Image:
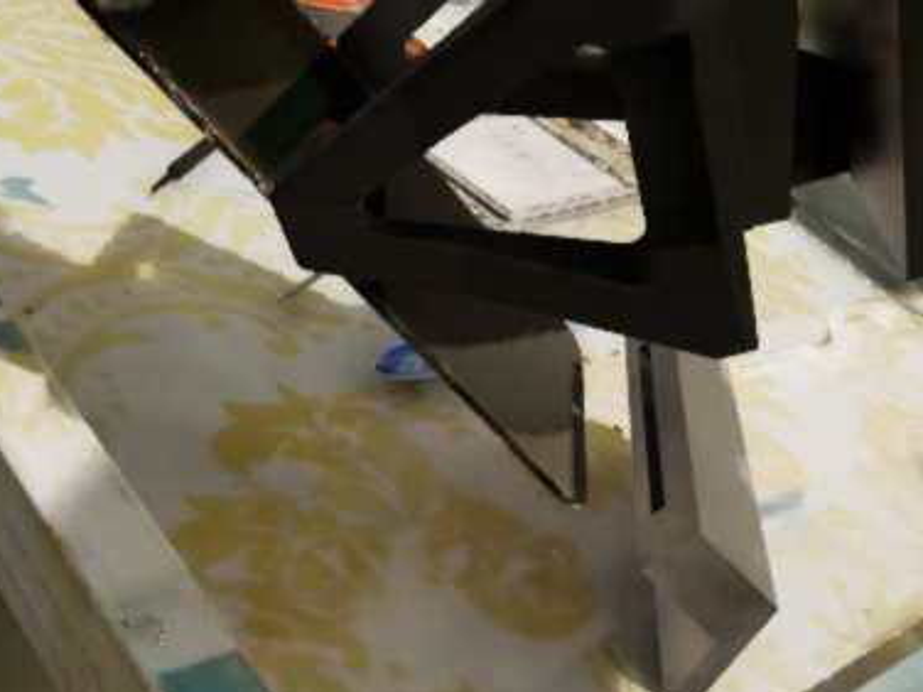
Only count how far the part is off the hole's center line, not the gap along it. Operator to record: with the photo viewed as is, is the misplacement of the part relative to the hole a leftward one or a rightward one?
Leftward

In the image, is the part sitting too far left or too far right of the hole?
Left

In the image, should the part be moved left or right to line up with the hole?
Right

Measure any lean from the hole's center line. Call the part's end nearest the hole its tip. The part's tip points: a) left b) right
a

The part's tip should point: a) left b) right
b

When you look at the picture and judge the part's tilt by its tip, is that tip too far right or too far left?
The tip is too far left.

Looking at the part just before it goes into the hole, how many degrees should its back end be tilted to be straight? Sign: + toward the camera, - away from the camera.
-3°

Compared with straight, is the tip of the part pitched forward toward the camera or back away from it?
The tip is pitched back away from the camera.

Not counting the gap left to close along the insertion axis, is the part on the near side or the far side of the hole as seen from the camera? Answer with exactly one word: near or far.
near

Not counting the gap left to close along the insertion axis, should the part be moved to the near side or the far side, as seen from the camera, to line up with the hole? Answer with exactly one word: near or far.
far

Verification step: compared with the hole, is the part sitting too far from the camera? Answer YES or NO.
NO
